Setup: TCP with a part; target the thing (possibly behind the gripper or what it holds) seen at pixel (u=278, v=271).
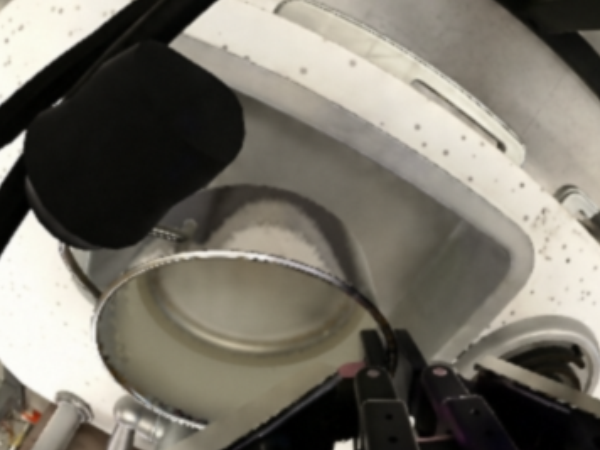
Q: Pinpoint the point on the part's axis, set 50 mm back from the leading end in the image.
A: (242, 353)

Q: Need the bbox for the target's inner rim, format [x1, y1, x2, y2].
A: [84, 51, 520, 419]

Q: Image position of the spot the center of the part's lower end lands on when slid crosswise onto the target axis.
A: (274, 283)

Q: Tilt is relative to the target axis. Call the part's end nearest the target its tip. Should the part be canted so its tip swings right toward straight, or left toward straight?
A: Right

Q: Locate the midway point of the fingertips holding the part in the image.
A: (382, 347)

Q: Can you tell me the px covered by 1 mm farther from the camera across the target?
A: 1.5

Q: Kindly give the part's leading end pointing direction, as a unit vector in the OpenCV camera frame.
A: [0.03, -0.69, 0.72]

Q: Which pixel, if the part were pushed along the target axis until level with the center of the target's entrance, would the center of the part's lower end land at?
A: (258, 265)

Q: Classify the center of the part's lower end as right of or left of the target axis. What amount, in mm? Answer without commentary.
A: Left, 11.6 mm

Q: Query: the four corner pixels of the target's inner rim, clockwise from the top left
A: (145, 51), (520, 260), (366, 419), (84, 285)

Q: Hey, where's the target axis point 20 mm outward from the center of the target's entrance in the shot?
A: (272, 291)

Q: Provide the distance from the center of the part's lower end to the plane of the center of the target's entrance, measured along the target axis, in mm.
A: 12.4 mm

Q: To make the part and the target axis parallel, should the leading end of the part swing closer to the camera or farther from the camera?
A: Farther

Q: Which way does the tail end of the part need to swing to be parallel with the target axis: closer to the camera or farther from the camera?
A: Closer
